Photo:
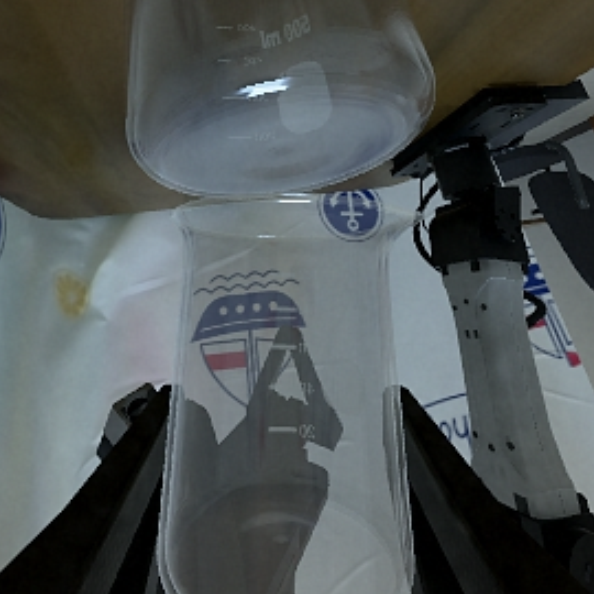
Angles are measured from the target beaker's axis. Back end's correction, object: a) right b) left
a

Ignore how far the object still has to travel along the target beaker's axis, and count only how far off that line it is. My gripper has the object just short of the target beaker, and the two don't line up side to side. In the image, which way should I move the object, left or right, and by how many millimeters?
Right, 1 mm

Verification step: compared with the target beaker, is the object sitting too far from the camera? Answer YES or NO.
NO

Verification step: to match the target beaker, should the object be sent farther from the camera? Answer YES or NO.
YES

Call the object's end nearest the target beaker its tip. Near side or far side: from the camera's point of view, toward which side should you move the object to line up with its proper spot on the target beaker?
Far side
